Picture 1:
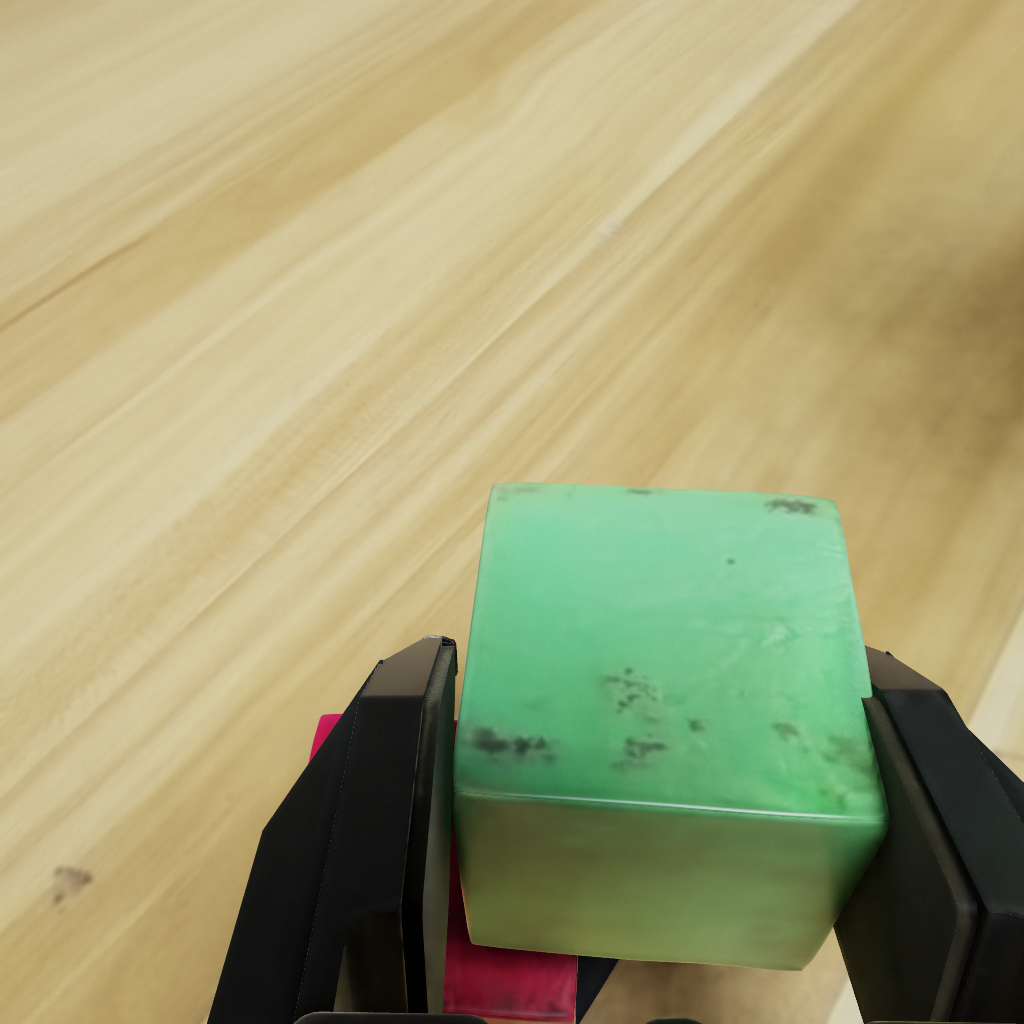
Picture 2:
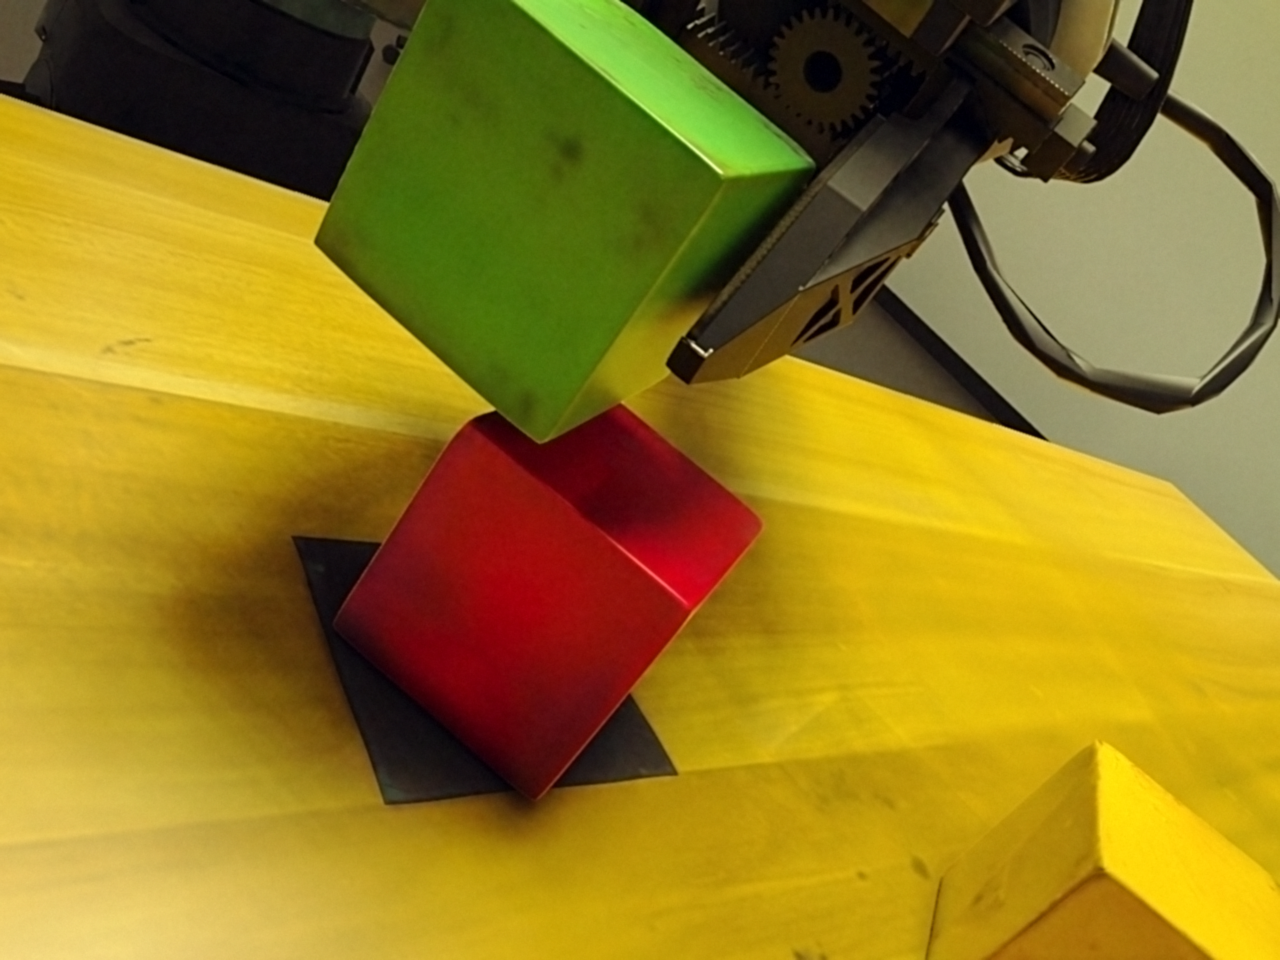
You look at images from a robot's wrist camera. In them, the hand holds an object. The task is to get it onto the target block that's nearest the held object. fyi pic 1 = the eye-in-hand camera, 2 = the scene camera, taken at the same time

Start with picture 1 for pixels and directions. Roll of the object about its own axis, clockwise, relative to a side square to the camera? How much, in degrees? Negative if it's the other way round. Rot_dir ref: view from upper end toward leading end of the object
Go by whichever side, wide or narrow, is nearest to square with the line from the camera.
-8.6

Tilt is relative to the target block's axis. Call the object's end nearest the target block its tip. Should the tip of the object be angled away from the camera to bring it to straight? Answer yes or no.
yes

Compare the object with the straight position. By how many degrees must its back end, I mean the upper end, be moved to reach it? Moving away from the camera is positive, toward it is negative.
-4.1°

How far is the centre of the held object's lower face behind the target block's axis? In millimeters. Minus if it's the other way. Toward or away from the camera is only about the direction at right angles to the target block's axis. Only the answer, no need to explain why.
+4.8

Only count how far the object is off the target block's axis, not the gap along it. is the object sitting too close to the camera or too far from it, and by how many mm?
too far from the camera, 4.8 mm

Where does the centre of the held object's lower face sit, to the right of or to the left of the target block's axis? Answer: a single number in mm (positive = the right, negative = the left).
+26.4

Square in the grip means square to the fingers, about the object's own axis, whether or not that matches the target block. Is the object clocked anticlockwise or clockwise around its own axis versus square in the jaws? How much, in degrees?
2.7° clockwise

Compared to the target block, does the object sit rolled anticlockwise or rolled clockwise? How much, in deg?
1.2° clockwise

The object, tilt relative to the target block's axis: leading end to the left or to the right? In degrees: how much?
1.1° right
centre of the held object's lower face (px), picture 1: [636, 803]
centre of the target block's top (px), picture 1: [434, 850]
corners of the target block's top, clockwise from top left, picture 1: [316, 708], [583, 724], [577, 1022], [256, 999]
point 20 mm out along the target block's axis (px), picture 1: [423, 789]
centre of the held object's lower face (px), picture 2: [504, 318]
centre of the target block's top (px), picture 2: [631, 472]
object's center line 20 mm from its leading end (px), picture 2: [576, 199]
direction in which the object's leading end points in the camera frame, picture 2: [-0.53, 0.70, 0.48]
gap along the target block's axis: 7.9 mm
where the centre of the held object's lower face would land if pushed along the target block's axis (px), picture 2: [476, 363]
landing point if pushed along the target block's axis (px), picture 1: [631, 826]
